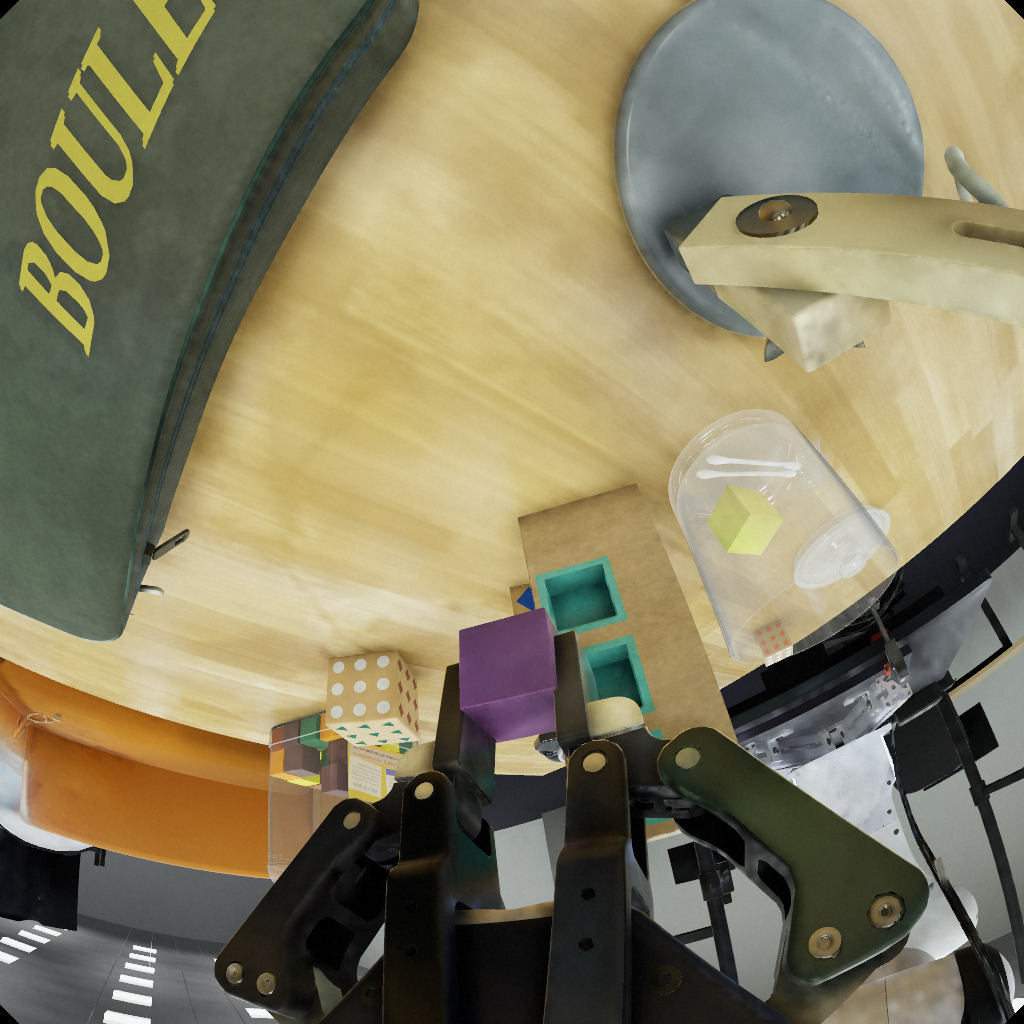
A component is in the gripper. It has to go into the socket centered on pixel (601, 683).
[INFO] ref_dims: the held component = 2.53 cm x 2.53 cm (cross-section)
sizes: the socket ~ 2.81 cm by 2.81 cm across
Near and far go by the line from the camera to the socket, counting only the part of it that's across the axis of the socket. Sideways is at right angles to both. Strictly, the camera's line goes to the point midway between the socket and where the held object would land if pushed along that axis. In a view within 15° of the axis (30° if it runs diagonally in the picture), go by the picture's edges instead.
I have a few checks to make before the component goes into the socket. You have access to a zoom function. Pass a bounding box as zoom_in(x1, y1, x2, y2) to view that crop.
zoom_in(420, 590, 730, 900)
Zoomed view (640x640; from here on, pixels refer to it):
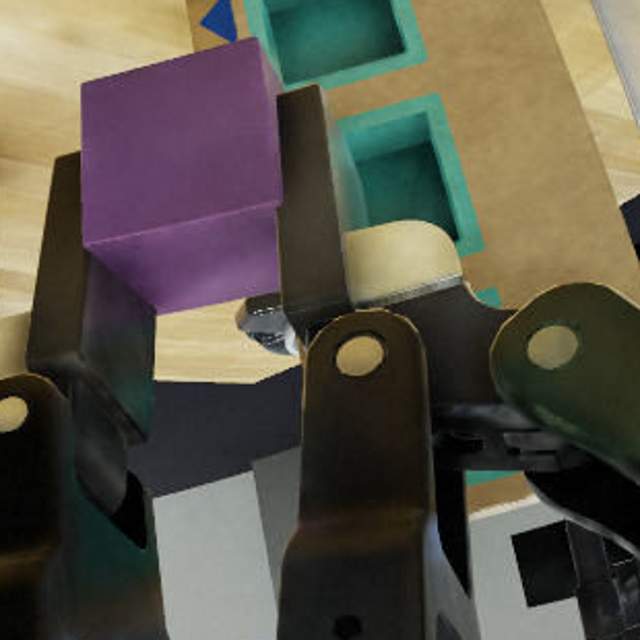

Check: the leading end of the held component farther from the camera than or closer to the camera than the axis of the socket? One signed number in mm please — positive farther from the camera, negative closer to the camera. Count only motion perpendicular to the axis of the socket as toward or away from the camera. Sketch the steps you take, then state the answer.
Leading end at [233, 221], socket at [374, 192]
Gap along the axis ≈ 48.0 mm
Pushed straight in, it lands at [292, 302]
Its miss has a component of 64.1 px closer to the camera
Scale that way ≈ 4.87 px/mm
Offset = 64.1 / 4.87 = 13.2 mm
=> -13.2

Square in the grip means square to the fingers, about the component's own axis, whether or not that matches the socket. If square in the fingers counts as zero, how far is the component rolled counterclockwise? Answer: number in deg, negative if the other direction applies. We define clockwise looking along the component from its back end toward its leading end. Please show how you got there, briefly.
Across its leading end, its midline runs from [152, 240] to [318, 201]
Square in the fingers, that would run from [152, 241] to [317, 199]
So it's rolled about 1° clockwise
=> -1

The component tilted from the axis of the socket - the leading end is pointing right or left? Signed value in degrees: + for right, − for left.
+2

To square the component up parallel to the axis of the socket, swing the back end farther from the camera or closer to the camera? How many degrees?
Closer, 7°

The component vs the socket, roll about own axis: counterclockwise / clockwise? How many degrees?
Clockwise, 2°

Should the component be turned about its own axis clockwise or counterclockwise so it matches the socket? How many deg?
Counterclockwise, 2°

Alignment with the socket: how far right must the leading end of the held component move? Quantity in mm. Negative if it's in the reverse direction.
+22.9

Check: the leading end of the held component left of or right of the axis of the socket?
Left

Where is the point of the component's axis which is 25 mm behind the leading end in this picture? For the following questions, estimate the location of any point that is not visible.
[173, 140]

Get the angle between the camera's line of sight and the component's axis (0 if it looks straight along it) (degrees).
31°

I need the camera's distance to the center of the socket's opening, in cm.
19.9 cm

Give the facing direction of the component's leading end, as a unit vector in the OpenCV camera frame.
[0.34, 0.70, 0.63]

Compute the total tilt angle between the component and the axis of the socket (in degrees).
7°
